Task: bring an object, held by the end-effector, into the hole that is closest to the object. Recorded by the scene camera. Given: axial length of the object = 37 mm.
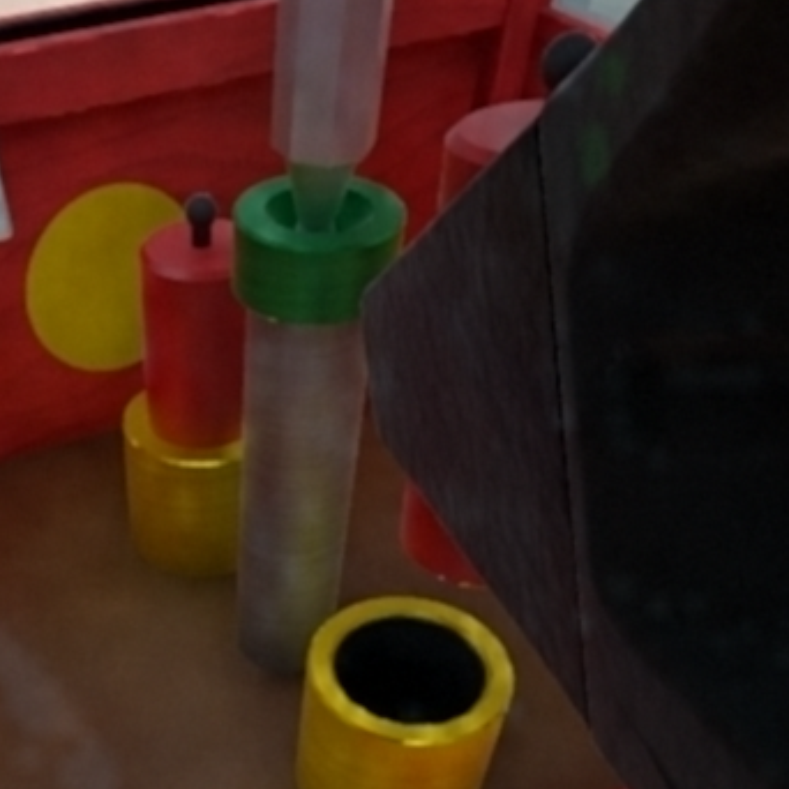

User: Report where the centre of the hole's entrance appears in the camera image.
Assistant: (409, 665)
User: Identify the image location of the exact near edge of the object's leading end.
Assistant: (472, 592)
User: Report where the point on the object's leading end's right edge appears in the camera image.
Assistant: (569, 555)
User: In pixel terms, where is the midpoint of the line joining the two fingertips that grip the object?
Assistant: (482, 360)
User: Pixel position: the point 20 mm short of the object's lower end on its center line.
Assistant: (525, 312)
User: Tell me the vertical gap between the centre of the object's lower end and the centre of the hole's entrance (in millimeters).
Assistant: 16.8 mm
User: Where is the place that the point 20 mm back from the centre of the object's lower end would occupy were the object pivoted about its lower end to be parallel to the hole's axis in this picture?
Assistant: (541, 325)
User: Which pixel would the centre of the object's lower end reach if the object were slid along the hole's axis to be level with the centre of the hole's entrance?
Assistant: (447, 677)
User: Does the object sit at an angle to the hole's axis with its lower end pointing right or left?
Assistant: Right
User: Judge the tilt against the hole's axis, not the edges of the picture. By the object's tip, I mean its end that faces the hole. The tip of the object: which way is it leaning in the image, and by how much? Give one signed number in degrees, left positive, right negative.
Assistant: -4°
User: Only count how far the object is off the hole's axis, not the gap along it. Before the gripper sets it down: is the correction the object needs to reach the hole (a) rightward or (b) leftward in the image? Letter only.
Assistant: b
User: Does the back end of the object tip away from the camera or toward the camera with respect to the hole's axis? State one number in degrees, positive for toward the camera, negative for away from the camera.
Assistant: -5
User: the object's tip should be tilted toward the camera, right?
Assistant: no
